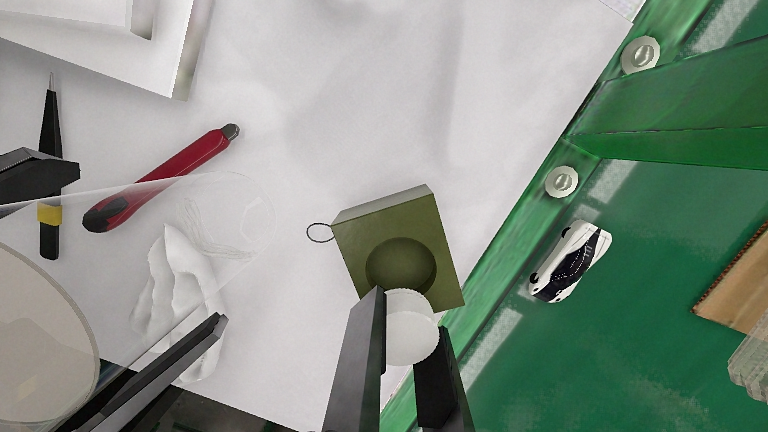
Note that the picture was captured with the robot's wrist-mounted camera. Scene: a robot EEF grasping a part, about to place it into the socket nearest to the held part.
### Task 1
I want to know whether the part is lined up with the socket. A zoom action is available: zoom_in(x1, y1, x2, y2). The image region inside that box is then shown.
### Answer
zoom_in(250, 180, 470, 400)
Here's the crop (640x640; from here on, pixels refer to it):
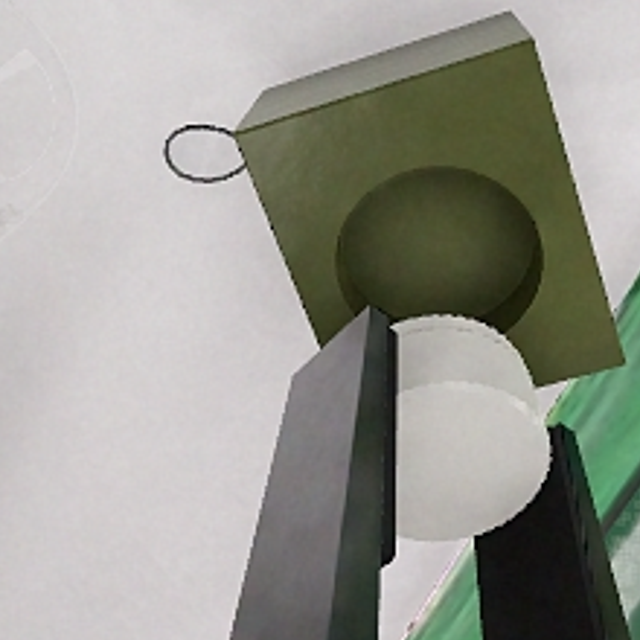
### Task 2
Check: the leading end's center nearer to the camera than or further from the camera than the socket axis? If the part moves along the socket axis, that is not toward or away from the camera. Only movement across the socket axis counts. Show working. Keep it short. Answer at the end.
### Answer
Leading end at x=432, y=392, socket at x=438, y=263
Gap along the axis ≈ 10.3 mm
Pushed straight in, it lands at x=431, y=361
Its miss has a component of 97.5 px further from the camera
Scale that way ≈ 4.26 px/mm
Offset = 97.5 / 4.26 = 22.9 mm
=> further
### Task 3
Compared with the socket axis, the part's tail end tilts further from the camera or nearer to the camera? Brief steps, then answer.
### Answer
Leading end at x=432, y=392
10 mm back along its center line: x=439, y=432
If it were straight, that would be at x=434, y=427
The difference has a component of 5.6 px further from the camera
At about 4.52 px/mm, that's 5.6 / 4.52 = 1.2 mm
Its tail end leans asin(1.2 / 10) = 7° that way, so its leading end points nearer to the camera
=> further
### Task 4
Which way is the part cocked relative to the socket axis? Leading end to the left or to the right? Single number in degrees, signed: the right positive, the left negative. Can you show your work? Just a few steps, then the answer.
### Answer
Leading end at x=432, y=392
10 mm back along its center line: x=439, y=432
If it were straight, that would be at x=434, y=427
The difference has a component of 4.7 px to the right
At about 5.37 px/mm, that's 4.7 / 5.37 = 0.9 mm
Its tail end leans asin(0.9 / 10) = 5° that way, so its leading end points to the left
=> -5
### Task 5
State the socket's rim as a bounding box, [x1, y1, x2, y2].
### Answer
[335, 166, 543, 354]
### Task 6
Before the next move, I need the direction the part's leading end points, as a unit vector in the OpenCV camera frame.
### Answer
[-0.07, -0.38, 0.92]
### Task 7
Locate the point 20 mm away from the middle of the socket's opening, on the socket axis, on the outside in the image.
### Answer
x=443, y=317
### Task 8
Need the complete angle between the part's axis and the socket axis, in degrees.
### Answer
9
